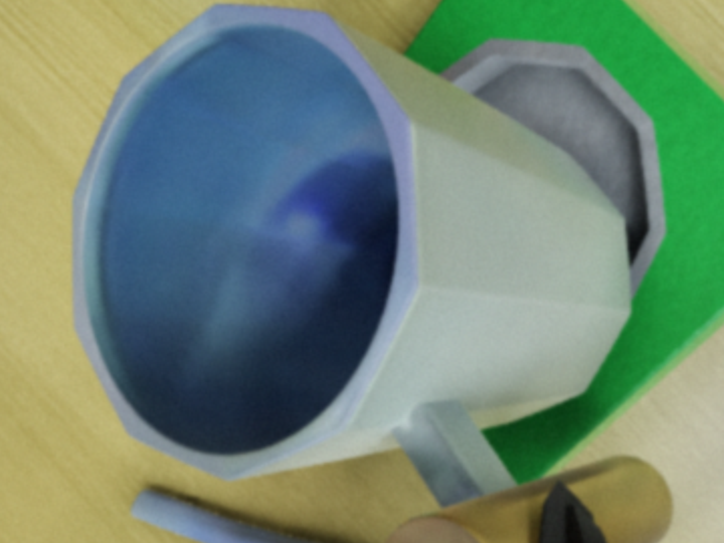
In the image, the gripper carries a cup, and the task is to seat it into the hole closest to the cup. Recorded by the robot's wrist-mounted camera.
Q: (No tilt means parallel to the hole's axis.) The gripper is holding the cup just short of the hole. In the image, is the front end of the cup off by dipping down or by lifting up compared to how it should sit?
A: down
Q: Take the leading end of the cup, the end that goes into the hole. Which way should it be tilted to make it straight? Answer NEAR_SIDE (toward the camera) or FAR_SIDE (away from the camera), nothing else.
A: NEAR_SIDE
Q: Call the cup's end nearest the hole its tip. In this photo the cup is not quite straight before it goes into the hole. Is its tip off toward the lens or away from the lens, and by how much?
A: Away from the lens, 3°
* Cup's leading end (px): (501, 280)
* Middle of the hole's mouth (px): (511, 203)
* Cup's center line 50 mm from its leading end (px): (400, 264)
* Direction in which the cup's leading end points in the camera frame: [0.44, 0.05, 0.89]
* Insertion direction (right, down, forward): [0.48, -0.10, 0.87]
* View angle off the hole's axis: 30 deg
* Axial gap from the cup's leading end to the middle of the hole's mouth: 8.7 mm
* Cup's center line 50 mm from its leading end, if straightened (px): (394, 297)
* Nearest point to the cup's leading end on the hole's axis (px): (496, 203)
